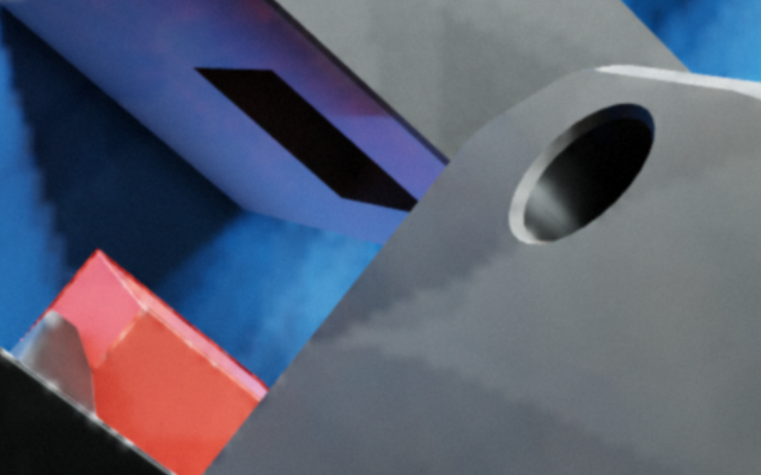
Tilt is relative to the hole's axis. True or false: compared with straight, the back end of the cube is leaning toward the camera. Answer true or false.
false
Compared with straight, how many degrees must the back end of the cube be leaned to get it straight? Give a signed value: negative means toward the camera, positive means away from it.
-7°
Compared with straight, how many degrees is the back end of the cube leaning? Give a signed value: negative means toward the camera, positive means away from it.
+7°
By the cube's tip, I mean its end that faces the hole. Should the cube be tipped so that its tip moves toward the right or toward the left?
Its tip should move toward the left.
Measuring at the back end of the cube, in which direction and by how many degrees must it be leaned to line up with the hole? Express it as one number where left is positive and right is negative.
-4°
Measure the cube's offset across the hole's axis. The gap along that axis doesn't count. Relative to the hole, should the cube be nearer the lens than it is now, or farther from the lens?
Farther
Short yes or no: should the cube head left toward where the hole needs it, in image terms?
Yes
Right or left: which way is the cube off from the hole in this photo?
It's off to the right.
